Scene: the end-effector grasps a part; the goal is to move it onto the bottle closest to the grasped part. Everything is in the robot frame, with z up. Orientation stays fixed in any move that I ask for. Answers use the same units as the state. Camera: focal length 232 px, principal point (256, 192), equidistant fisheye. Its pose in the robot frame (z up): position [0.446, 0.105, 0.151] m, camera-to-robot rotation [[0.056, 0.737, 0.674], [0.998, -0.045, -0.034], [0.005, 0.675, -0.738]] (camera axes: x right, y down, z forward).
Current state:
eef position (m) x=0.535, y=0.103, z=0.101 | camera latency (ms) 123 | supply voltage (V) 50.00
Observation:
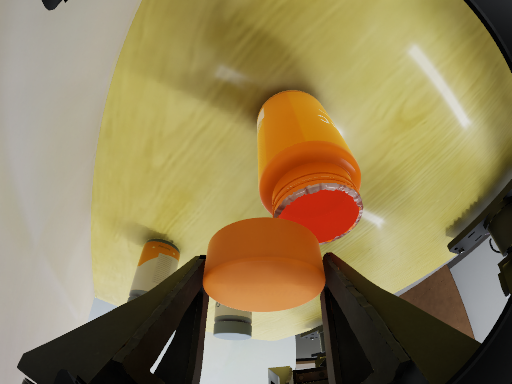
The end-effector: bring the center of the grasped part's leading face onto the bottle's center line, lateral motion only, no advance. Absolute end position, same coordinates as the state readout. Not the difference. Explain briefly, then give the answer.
Now at x=0.535, y=0.103, z=0.101
Move by x=-0.014, y=0.025, z=0.000
x: 0.535 - 0.014 = 0.521
y: 0.103 + 0.025 = 0.128
z: 0.101 + 0.000 = 0.101
Answer: x=0.521, y=0.128, z=0.101
